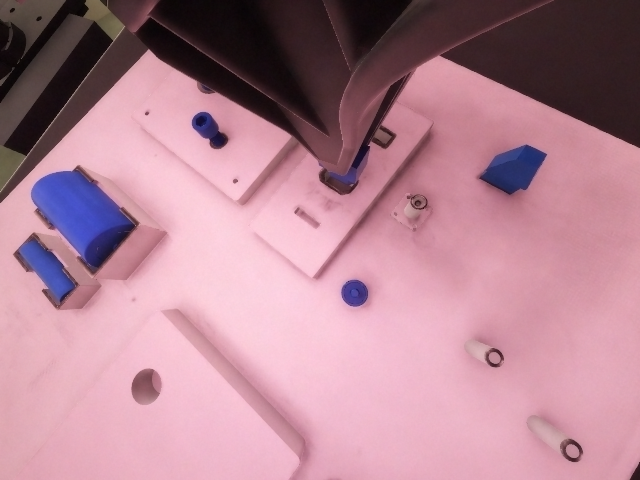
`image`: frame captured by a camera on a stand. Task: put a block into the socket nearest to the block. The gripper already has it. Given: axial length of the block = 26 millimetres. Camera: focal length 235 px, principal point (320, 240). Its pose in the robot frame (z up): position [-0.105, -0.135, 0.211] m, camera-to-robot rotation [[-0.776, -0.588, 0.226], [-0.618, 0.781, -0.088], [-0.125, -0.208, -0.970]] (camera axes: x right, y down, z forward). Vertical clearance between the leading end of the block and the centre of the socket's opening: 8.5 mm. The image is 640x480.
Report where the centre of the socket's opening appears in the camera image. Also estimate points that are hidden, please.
(337, 179)

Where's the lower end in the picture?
(342, 174)

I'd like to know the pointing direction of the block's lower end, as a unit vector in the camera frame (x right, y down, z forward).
[0.10, 0.17, 0.98]

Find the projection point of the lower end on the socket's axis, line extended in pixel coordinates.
(337, 172)

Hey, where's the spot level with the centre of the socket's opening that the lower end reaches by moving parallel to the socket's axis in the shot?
(343, 181)

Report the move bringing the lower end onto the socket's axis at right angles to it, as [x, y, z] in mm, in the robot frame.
[3.1, 1.0, 0.0]

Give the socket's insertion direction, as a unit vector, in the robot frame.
[0.00, 0.00, -1.00]

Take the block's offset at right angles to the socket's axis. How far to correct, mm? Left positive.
3.0 mm

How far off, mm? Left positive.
-3.0 mm

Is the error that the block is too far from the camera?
No

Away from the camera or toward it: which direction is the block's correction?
Away from the camera.
